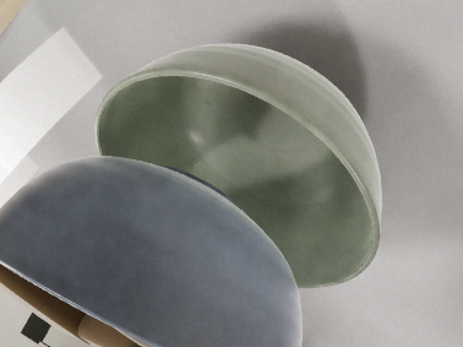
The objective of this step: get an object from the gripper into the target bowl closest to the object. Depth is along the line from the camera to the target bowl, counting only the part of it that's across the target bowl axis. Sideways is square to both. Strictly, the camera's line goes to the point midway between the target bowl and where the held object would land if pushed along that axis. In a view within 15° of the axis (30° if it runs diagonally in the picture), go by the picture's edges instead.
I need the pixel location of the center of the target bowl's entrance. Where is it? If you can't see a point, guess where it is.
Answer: (224, 203)
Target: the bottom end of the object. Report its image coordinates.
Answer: (192, 201)
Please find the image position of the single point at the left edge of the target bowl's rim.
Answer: (98, 128)
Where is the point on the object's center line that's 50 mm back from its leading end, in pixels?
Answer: (135, 311)
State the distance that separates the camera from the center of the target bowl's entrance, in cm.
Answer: 17.1 cm
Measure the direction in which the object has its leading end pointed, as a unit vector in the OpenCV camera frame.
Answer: [0.39, -0.87, 0.30]
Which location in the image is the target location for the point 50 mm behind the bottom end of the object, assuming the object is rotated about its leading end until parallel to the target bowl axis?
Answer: (130, 306)
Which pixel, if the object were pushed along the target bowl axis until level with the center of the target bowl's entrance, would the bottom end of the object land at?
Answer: (199, 190)
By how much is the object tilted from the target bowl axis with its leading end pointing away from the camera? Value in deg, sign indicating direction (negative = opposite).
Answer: -8
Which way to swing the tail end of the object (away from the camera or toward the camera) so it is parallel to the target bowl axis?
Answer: toward
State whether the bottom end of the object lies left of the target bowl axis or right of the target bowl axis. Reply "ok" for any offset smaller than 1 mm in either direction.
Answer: left
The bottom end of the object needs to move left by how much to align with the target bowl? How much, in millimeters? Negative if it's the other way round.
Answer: -12
